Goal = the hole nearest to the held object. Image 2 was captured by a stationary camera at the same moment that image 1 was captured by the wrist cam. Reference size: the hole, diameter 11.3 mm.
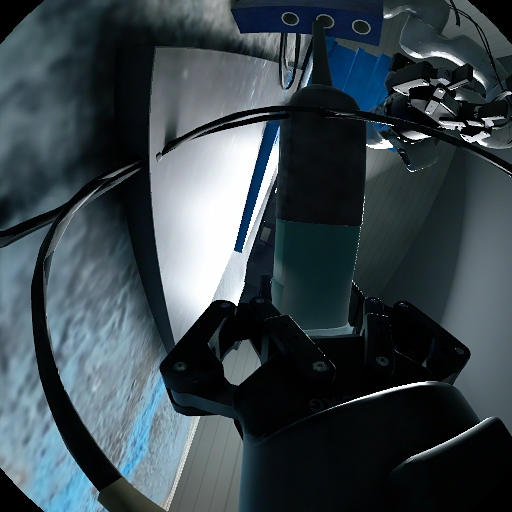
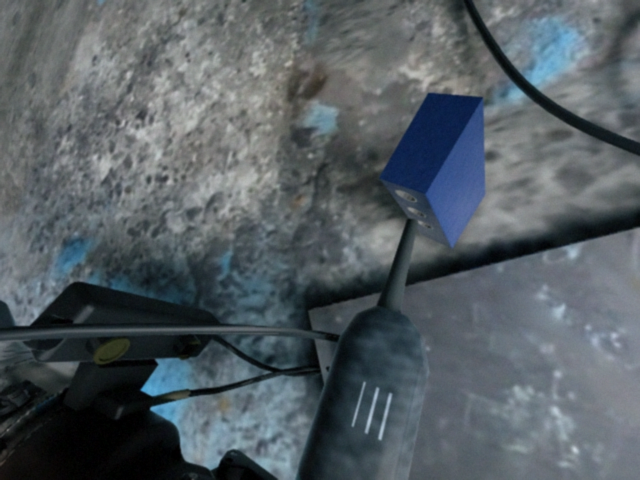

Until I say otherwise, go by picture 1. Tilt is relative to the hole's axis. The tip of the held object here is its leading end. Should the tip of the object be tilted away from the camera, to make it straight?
Yes

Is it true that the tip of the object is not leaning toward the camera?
No

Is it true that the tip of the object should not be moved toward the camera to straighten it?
Yes

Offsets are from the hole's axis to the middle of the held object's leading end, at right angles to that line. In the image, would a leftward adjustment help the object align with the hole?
No

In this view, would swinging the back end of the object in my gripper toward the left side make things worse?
No

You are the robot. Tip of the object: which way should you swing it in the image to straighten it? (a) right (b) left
a

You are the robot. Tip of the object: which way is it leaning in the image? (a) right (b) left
b
